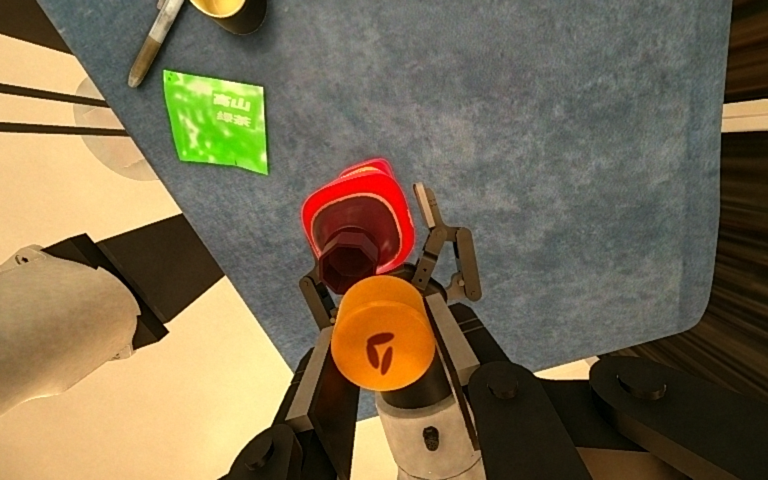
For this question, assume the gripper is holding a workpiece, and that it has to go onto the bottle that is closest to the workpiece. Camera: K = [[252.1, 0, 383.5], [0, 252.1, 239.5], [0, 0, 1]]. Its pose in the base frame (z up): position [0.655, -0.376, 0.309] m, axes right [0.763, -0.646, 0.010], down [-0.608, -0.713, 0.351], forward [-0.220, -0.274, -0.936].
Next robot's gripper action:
Swing the workpiece's tail end 5 degrees further from the camera, pivoting on its leading end. Shift the workpiece 15 mm to the left and 6 mm nearer to the camera. Then guide it straight on.

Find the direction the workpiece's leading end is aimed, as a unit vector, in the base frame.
[-0.06, -0.06, -1.00]

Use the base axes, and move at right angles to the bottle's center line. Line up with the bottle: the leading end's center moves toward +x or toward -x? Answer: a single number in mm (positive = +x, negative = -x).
-6

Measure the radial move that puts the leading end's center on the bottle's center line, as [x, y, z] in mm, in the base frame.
[-5.7, 15.0, 0.0]

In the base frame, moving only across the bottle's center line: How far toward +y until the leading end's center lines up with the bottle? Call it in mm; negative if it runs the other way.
15

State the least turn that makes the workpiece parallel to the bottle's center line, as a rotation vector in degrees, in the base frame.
[4, -4, 0]
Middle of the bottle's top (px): [347, 270]
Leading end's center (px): [382, 315]
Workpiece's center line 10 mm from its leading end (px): [382, 333]
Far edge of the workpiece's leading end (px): [377, 351]
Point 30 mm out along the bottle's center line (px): [335, 317]
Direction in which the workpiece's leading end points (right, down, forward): [-0.02, -0.27, 0.96]
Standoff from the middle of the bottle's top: 19 mm
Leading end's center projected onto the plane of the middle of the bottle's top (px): [382, 286]
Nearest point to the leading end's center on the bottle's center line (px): [340, 296]
